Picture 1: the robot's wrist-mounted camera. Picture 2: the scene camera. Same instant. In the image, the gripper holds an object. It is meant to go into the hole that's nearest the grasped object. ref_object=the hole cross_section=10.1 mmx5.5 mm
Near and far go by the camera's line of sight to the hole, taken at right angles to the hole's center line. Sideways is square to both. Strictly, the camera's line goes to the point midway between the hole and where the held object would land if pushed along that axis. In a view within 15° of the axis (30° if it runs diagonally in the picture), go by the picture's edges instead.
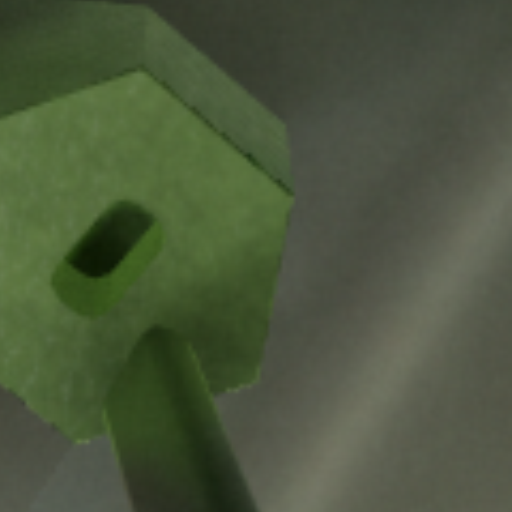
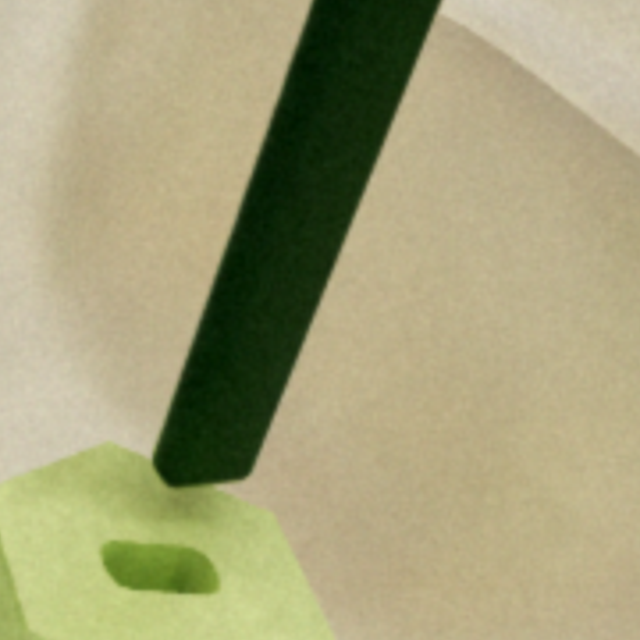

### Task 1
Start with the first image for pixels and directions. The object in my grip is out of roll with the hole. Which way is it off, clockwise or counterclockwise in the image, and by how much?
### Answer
Counterclockwise, by 11°.
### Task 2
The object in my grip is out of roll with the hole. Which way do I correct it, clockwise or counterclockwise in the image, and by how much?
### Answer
Clockwise, by 11°.
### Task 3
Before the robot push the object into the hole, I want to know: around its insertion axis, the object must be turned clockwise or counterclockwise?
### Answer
Clockwise
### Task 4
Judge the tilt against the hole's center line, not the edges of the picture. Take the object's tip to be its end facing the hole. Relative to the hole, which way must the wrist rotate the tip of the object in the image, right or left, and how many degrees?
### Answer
Right, 5 degrees
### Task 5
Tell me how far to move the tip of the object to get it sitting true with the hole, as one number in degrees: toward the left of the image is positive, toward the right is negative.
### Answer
-5°
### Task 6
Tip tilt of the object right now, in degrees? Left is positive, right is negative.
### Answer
+5°
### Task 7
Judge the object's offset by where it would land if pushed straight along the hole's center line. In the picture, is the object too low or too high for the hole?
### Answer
It's too low in the picture.
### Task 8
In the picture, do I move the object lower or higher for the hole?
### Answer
Move it higher in the picture.
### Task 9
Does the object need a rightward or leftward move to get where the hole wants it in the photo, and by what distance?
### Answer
Leftward, 3 mm
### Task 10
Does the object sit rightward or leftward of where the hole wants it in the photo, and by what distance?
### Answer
Rightward, 3 mm
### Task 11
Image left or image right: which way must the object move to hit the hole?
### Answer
Image left
